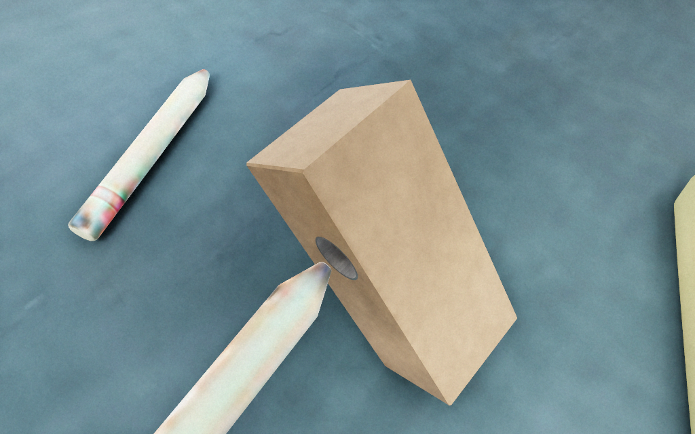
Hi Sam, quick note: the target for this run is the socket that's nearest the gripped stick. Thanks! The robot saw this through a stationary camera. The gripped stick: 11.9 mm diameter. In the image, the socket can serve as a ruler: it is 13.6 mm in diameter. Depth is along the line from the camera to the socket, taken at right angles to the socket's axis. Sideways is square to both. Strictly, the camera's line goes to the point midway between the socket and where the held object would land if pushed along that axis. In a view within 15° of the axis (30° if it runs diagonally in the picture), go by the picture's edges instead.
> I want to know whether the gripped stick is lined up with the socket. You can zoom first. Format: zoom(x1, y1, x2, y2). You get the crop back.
zoom(180, 164, 450, 434)
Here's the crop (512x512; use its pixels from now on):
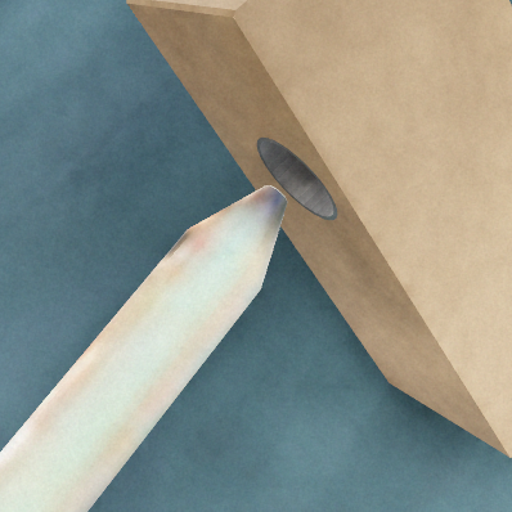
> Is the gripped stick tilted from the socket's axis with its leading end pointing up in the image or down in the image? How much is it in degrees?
Up, 7°
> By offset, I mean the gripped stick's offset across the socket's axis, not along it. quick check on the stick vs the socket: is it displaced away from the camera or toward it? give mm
toward the camera, 2.6 mm
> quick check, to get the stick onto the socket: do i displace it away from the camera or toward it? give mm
away from the camera, 2.6 mm
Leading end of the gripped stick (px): (277, 193)
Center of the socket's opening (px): (296, 179)
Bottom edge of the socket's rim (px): (331, 215)
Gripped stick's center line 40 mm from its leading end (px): (65, 455)
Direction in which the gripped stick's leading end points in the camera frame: [0.60, -0.72, 0.35]
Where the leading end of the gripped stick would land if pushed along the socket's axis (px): (298, 173)
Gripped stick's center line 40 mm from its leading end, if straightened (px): (36, 428)
